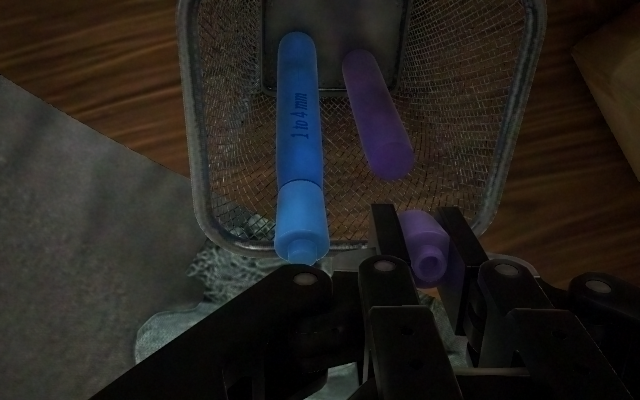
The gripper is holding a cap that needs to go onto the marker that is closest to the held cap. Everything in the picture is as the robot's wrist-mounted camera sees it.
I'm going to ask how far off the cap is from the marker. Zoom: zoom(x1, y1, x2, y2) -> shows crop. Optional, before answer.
zoom(260, 40, 520, 300)
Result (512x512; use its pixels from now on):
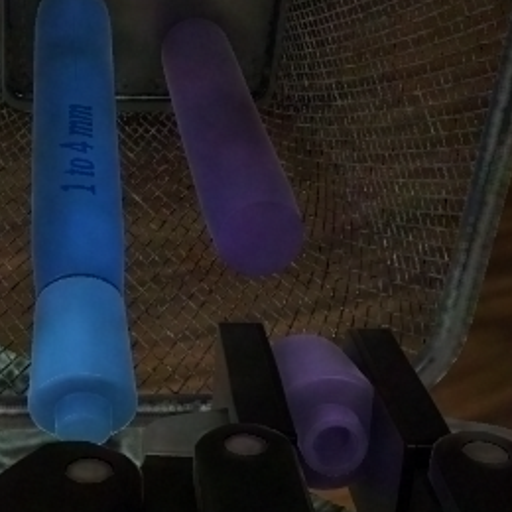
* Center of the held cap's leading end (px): (300, 379)
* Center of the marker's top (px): (260, 239)
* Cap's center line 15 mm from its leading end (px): (318, 416)
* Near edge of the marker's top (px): (249, 202)
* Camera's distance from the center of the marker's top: 19.1 cm
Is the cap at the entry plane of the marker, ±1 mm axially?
No
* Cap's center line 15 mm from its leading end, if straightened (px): (320, 442)
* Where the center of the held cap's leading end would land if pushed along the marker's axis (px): (270, 281)
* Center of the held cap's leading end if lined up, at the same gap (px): (290, 334)
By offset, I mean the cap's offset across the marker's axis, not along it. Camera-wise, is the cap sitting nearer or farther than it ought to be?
farther
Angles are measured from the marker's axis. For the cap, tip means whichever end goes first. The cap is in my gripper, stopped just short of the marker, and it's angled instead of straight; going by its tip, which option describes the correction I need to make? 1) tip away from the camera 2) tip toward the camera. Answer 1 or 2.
2
